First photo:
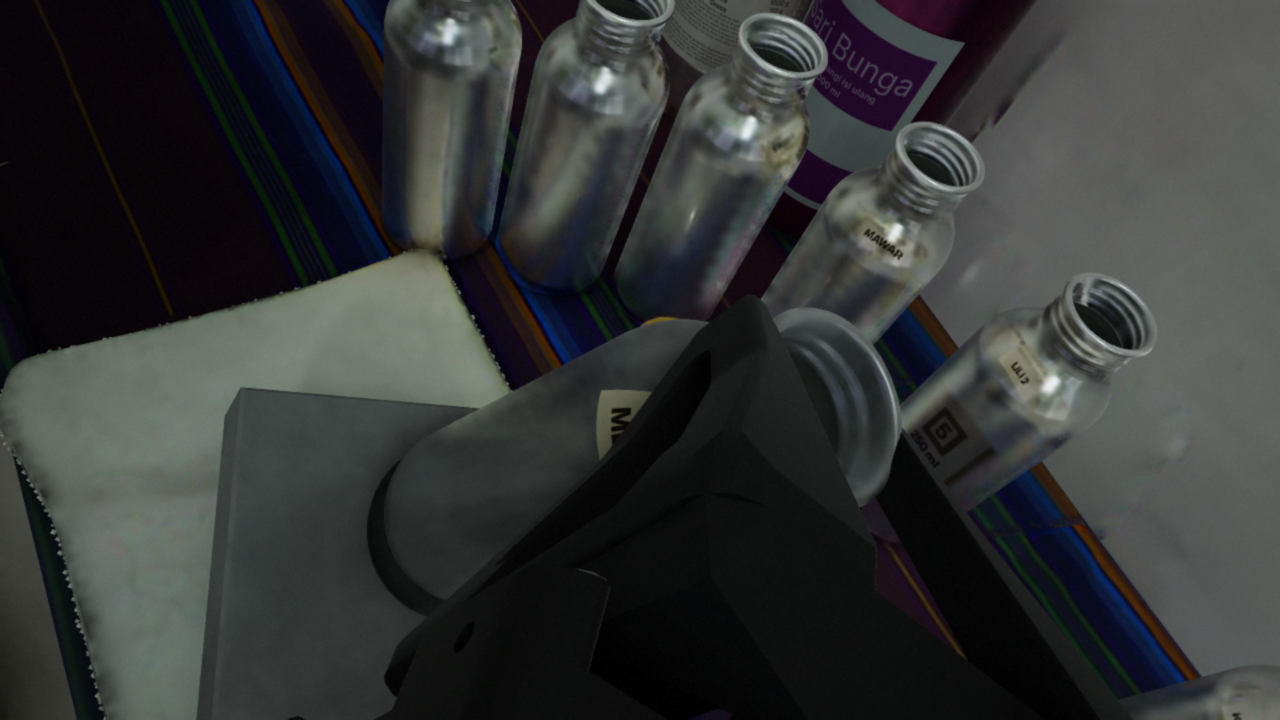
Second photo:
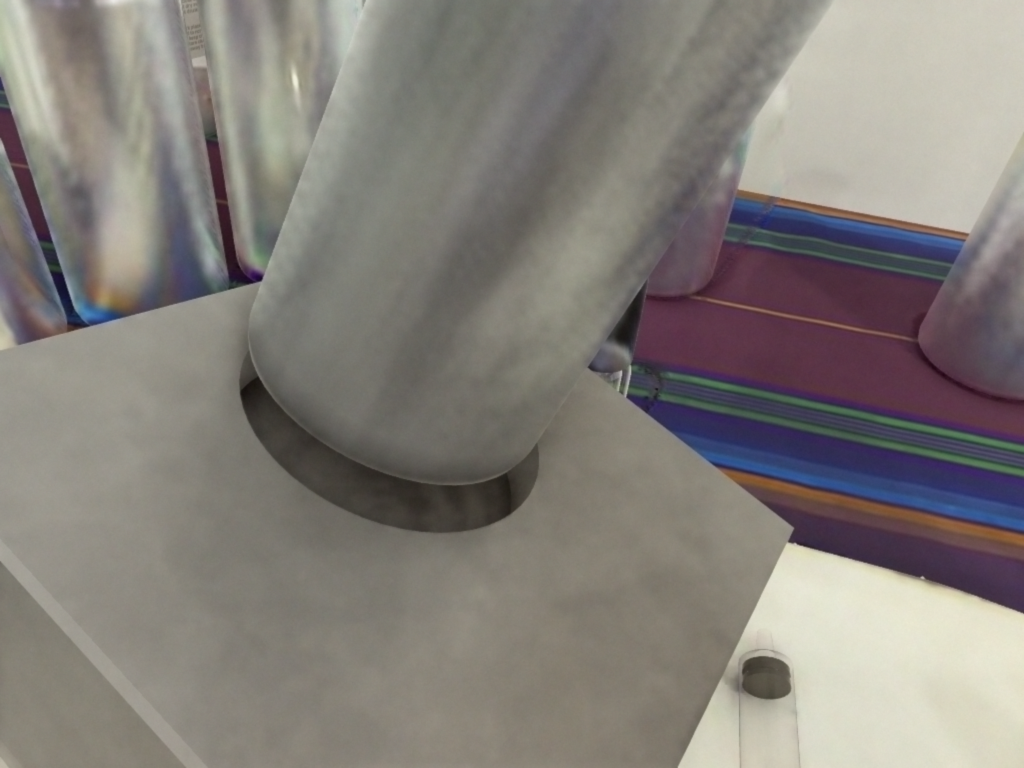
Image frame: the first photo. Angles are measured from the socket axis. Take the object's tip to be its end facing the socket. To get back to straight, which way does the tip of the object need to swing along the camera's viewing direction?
Away from the camera
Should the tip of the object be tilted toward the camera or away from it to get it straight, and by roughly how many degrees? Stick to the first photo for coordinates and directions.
Away from the camera, 2°
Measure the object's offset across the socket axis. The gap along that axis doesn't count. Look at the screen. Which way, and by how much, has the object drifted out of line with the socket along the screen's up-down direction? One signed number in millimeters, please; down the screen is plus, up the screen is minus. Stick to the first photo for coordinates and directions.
-2.9 mm
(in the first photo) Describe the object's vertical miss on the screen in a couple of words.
Too far up
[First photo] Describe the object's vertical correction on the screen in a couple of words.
Move it down
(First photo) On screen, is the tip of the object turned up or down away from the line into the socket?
up
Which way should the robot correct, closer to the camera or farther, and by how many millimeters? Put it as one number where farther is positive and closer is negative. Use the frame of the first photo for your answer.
-3.5 mm
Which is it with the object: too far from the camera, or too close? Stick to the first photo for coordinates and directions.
Too far from the camera, 3.5 mm.
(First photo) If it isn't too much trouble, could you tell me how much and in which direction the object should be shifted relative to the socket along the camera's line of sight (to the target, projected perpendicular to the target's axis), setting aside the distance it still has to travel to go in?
3.5 mm toward the camera
